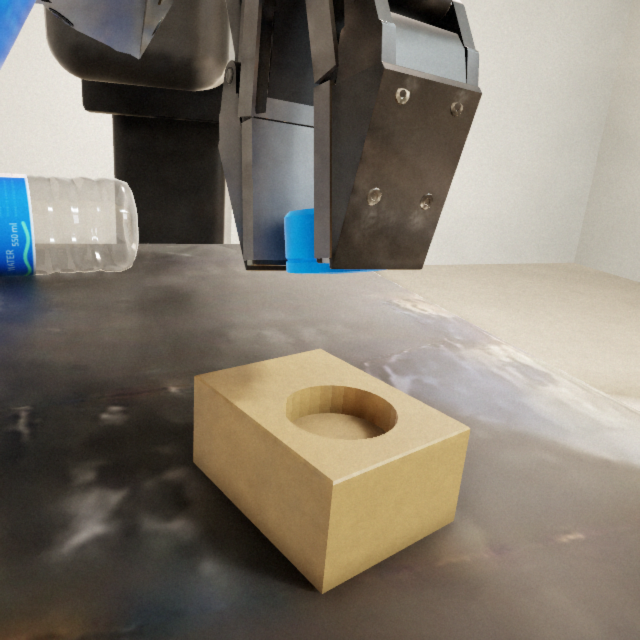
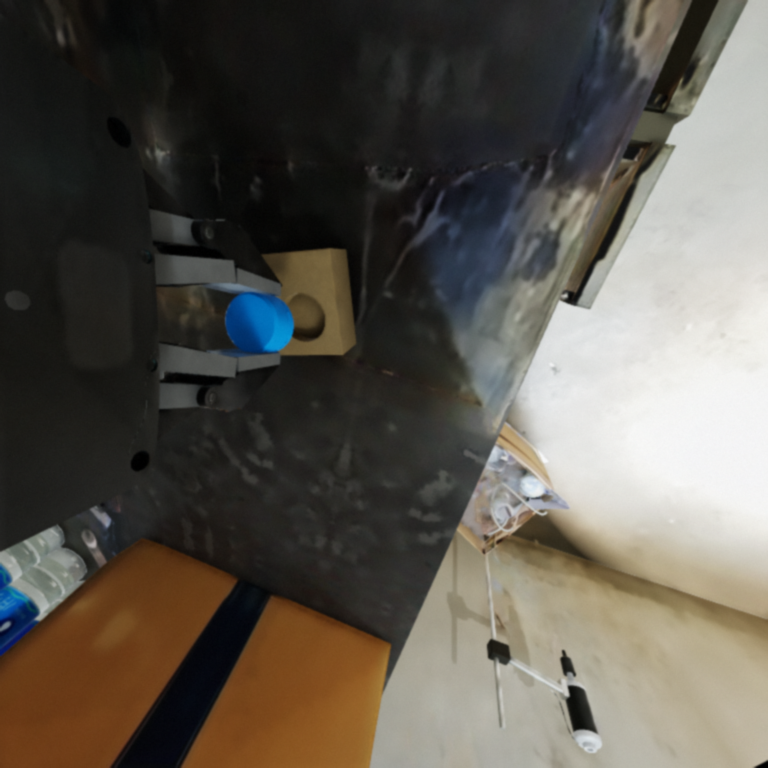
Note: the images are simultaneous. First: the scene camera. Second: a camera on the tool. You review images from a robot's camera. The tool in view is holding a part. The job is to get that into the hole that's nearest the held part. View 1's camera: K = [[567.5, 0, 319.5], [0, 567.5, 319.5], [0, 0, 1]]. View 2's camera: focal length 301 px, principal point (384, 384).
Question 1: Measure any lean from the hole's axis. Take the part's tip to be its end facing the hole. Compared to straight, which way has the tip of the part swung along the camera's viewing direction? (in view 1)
Toward the camera
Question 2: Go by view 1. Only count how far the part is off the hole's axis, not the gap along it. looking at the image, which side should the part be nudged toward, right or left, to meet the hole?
right
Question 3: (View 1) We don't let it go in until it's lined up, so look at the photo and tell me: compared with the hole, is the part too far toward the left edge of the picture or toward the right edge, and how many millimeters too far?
Toward the left edge, 2 mm
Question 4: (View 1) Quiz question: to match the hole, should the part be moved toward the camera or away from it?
Toward it
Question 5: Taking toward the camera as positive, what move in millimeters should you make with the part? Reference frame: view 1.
3 mm
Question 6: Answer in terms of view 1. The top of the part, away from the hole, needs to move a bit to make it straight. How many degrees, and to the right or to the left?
8° to the right
